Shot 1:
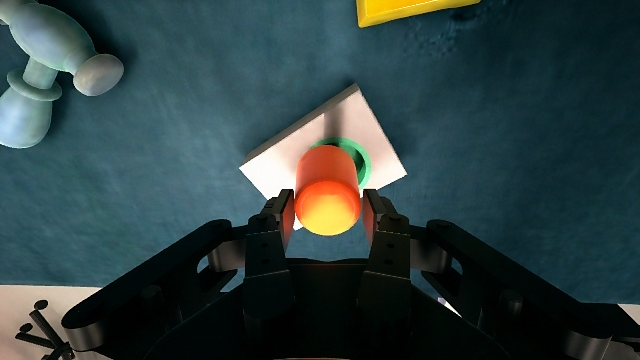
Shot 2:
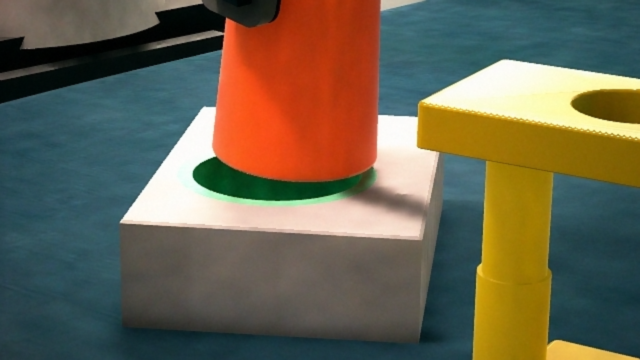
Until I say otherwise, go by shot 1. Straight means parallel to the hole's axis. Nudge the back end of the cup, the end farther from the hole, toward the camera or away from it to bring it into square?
Away from it
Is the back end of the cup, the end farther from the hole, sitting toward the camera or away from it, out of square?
Toward the camera
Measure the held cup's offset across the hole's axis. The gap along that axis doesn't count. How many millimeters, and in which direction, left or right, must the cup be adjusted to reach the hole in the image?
7.5 mm, right
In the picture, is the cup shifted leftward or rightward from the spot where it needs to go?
It's shifted leftward.
